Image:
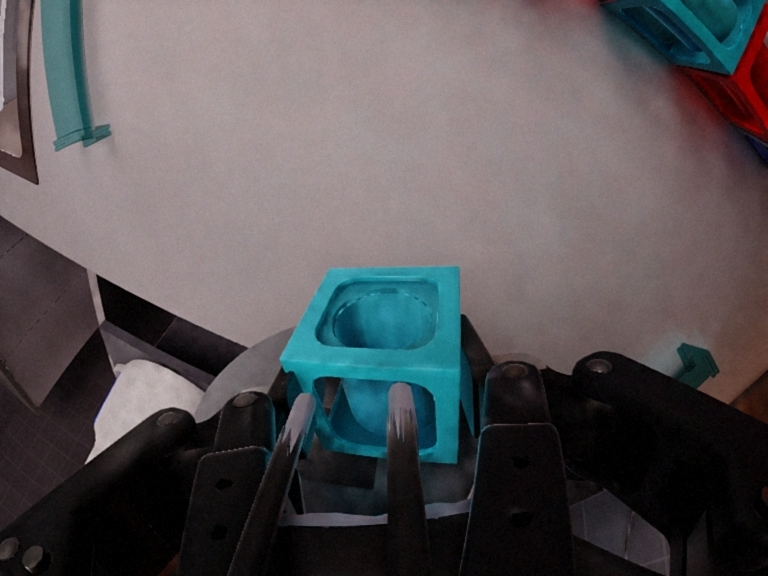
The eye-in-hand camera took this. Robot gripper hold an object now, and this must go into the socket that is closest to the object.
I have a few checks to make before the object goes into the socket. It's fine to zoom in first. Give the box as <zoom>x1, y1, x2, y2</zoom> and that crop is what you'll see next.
<zoom>160, 126, 610, 576</zoom>
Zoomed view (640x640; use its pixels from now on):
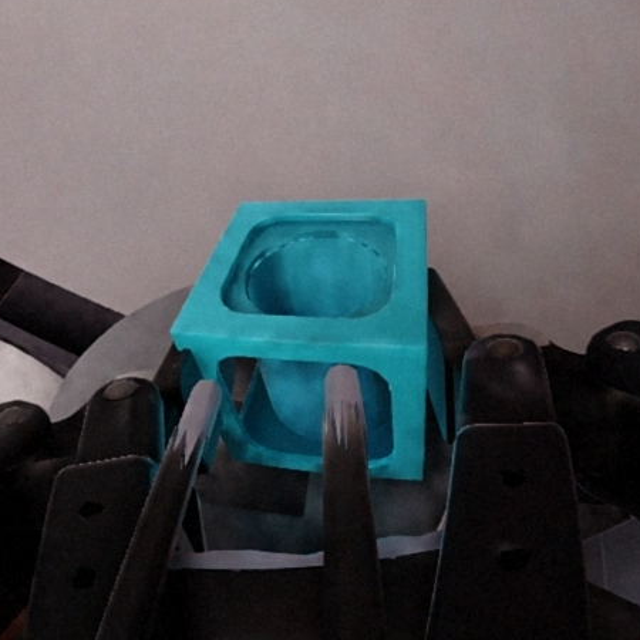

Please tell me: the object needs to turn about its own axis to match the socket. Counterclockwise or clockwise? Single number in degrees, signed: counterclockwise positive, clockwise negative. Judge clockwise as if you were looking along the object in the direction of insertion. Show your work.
Across its leading end, its midline runs from (254, 392) to (426, 399)
Matched to the socket, that would run from (254, 395) to (426, 396)
So it's rolled about 3° clockwise
So: 3

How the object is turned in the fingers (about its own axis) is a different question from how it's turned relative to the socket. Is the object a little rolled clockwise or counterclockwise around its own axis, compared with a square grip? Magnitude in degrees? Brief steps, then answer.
Across its leading end, its midline runs from (254, 392) to (426, 399)
Square in the fingers, that would run from (252, 406) to (424, 384)
So it's rolled about 12° clockwise
So: 12 degrees clockwise

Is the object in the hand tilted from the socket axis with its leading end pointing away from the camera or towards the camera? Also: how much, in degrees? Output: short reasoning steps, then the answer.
If it were straight, the object would be seen about 33° from end-on
It's seen about 38° from end-on
Its tail end leans 38 - 33 = 5° away from the camera, so its leading end points towards the camera
So: 5 degrees towards

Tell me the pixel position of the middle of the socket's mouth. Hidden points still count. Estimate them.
(228, 422)

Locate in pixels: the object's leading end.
(337, 397)

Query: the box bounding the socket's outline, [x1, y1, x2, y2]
[123, 348, 325, 516]

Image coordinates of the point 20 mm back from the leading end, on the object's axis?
(328, 344)

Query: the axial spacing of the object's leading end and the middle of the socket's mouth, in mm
2.8

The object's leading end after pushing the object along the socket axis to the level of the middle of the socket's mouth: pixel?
(338, 403)

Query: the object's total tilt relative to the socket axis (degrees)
4
